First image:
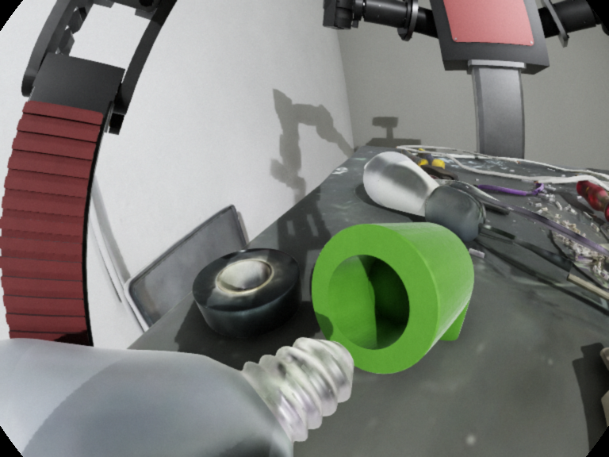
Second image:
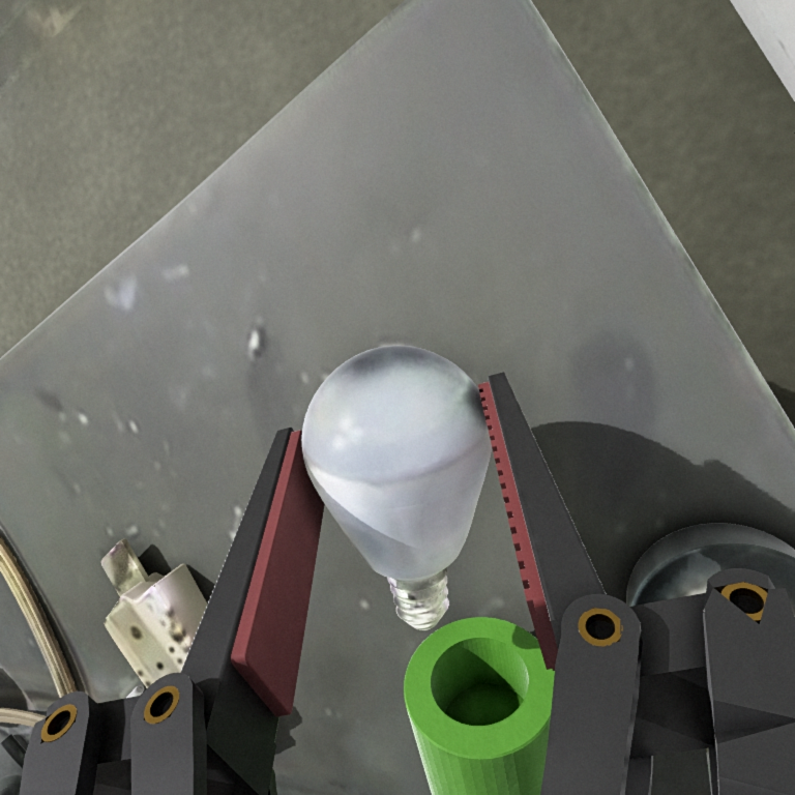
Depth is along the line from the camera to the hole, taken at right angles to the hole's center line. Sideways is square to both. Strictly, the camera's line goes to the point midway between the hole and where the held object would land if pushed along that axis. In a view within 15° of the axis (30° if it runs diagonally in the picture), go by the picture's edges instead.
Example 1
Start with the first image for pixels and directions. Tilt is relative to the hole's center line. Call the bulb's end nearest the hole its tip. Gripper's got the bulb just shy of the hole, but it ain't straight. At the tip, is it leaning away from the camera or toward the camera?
Toward

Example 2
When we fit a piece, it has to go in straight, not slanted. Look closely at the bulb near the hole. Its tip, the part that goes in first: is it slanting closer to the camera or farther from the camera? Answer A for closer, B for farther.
A

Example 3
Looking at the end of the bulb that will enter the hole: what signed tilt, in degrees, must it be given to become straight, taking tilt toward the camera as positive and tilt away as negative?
-9°

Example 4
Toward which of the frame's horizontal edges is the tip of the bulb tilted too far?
Toward the top edge

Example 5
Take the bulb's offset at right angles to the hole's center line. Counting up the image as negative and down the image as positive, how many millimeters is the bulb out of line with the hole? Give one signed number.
+9 mm

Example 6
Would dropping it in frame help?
No

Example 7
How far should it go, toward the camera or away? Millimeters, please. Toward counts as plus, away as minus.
-10 mm

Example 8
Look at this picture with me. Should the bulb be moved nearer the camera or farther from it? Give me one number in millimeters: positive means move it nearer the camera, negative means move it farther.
-10 mm
